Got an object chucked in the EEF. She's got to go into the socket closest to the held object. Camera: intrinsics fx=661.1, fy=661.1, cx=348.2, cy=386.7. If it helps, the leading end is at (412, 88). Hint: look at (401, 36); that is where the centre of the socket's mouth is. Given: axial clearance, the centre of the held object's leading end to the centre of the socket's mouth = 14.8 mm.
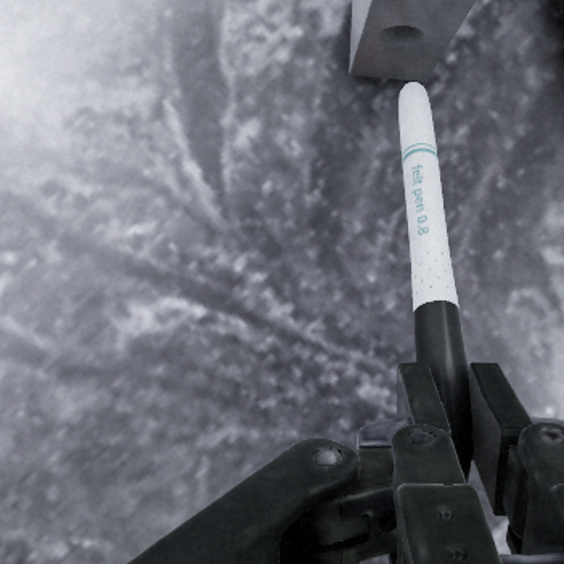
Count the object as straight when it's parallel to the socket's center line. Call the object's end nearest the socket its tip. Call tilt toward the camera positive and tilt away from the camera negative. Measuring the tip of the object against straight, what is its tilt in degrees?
-30°
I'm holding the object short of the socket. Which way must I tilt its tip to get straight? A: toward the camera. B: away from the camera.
A
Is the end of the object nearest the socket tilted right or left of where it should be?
left
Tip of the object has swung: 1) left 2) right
1
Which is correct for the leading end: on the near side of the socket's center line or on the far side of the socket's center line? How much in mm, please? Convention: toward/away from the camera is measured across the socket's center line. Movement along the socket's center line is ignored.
3.9 mm to the far side
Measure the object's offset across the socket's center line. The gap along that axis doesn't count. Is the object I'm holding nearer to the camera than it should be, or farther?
It's farther than it should be.
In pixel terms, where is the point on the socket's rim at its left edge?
(379, 35)
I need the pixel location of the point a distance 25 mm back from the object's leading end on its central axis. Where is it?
(418, 144)
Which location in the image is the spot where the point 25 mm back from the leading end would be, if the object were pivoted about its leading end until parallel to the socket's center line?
(408, 166)
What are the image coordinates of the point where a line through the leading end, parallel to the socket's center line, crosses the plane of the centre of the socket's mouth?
(414, 42)
